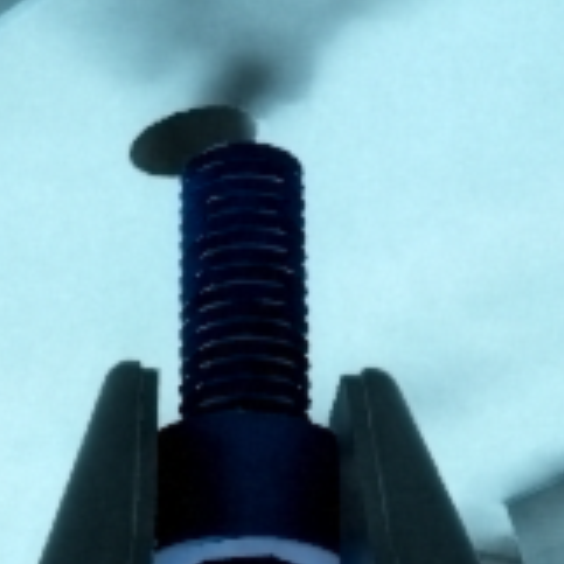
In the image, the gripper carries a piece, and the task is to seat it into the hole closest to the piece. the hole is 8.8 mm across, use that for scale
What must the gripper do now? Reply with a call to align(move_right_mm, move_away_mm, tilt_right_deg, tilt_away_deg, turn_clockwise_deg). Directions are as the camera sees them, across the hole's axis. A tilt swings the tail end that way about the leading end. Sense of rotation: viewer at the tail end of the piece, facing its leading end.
align(-2.7, 2.3, 13, 4, 0)
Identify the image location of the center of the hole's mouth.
(194, 143)
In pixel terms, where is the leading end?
(241, 170)
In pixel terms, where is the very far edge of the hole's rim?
(202, 173)
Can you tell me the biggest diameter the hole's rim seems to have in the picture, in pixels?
127 px
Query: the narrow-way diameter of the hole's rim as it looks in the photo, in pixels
62 px
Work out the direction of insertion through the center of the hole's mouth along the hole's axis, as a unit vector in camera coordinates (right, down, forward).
[-0.20, -0.83, 0.52]
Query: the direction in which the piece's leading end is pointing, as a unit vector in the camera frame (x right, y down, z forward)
[0.03, -0.83, 0.55]
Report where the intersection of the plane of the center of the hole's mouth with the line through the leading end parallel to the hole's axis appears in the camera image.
(227, 117)
